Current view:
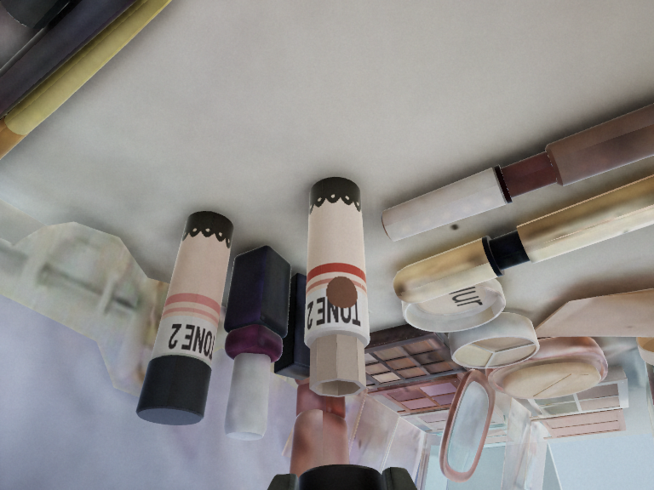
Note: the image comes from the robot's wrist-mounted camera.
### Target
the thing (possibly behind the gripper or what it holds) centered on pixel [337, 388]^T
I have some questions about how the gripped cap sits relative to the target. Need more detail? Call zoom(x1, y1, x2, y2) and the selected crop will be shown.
zoom(240, 280, 450, 490)
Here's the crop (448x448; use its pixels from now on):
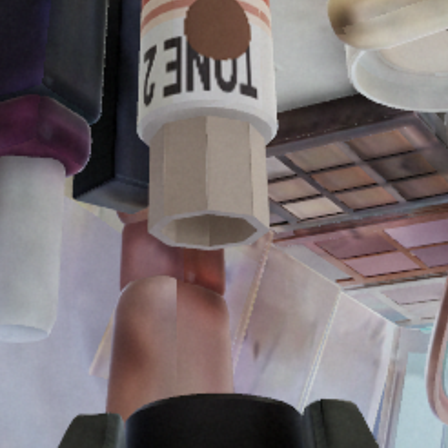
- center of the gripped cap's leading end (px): (215, 418)
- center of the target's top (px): (208, 231)
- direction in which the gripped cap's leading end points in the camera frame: [-0.01, -0.73, 0.68]
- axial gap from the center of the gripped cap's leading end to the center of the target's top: 21.6 mm
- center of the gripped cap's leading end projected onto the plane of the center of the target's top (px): (211, 222)

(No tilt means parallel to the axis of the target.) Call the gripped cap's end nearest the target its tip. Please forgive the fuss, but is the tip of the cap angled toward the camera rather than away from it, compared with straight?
No

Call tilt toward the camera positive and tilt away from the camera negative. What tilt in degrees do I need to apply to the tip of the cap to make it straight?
+6°

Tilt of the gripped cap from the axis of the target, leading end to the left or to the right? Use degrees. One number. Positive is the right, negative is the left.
-1

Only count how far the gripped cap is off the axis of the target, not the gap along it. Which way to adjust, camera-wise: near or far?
Far.
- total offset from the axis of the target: 3.2 mm
